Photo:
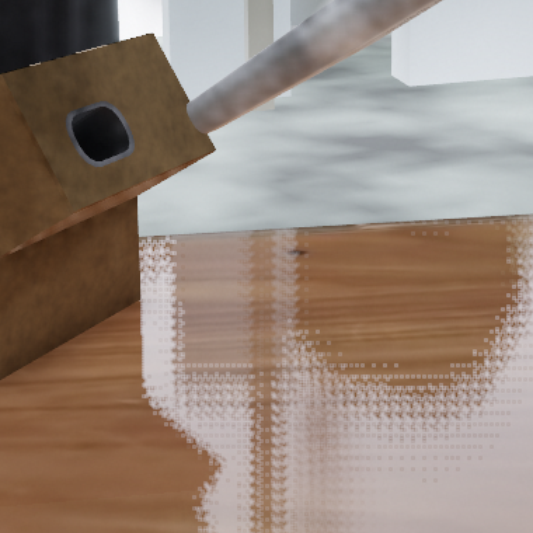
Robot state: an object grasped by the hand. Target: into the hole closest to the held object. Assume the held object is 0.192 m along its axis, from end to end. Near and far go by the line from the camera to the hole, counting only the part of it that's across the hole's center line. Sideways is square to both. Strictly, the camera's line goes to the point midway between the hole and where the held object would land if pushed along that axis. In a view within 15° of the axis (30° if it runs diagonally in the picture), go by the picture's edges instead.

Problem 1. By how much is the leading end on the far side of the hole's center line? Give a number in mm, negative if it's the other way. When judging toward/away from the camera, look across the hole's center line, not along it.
5.1
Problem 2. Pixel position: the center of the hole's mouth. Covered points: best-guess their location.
(101, 133)
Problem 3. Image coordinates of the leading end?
(204, 115)
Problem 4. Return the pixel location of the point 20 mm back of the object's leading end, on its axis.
(297, 57)
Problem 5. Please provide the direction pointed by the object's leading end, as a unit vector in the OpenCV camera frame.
[-0.70, 0.42, 0.58]
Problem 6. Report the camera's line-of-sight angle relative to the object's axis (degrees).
60
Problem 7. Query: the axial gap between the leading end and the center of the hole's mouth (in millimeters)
16.0
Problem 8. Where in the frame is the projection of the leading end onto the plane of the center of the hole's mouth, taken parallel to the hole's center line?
(135, 156)
